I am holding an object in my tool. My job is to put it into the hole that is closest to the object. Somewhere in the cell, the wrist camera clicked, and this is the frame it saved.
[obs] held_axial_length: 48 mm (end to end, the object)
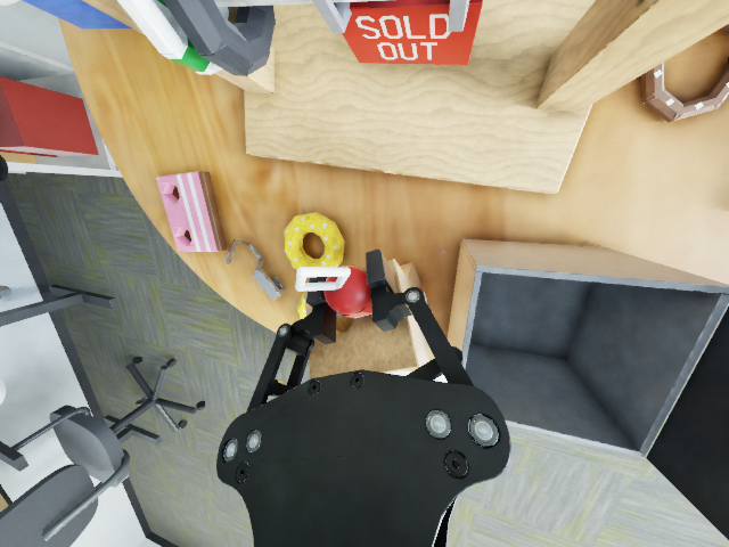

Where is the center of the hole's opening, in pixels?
(336, 312)

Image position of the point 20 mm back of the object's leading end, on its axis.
(341, 287)

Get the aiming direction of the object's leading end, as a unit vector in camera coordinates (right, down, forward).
[0.38, 0.23, 0.89]

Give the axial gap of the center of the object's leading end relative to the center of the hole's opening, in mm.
7.5

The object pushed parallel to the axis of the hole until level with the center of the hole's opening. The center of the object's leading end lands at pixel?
(365, 297)

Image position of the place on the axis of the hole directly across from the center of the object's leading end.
(330, 309)

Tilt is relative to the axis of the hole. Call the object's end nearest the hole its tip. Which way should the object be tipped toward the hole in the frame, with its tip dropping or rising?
dropping

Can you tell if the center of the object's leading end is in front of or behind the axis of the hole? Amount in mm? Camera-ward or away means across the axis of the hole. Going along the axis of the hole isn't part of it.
11.9 mm in front

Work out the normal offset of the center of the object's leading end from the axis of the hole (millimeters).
17.8
